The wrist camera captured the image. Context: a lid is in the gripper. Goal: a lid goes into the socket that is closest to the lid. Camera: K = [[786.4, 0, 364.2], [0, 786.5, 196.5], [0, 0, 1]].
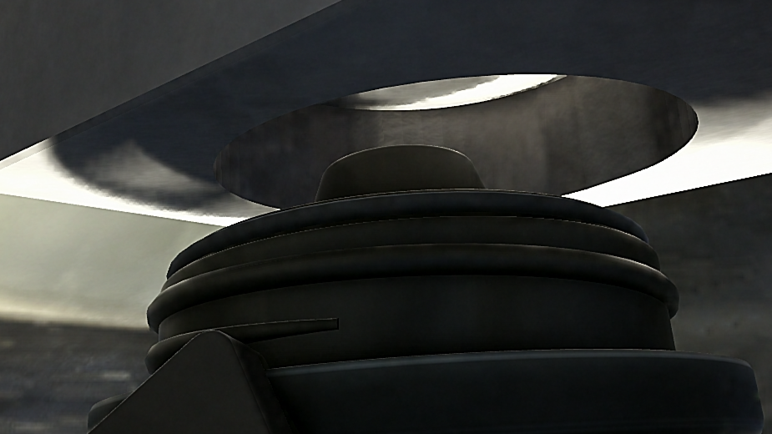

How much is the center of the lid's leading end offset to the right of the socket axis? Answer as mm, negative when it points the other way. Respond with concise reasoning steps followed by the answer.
Leading end at (397,173), socket at (450,165)
Gap along the axis ≈ 2.2 mm
Pushed straight in, it lands at (396,160)
Its miss has a component of 52.8 px left
Scale that way ≈ 6.11 px/mm
Offset = 52.8 / 6.11 = 8.6 mm
So: -8.6
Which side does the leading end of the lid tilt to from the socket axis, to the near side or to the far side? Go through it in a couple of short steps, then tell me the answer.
If it were straight, the lid would be seen about 75° from end-on
It's seen about 69° from end-on
Its back end leans 75 - 69 = 6° to the near side, so its leading end points to the far side
So: Far side
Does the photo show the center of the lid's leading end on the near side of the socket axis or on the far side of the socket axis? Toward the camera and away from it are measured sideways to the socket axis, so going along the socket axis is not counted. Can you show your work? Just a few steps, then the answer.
Leading end at (397,173), socket at (450,165)
Gap along the axis ≈ 2.2 mm
Pushed straight in, it lands at (396,160)
Its miss has a component of 10.5 px to the near side
Scale that way ≈ 1.66 px/mm
Offset = 10.5 / 1.66 = 6.3 mm
So: Near side
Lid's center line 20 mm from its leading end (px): (407,296)
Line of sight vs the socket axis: 75°
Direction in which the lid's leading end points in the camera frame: [-0.06, -0.94, 0.33]
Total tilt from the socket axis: 6°
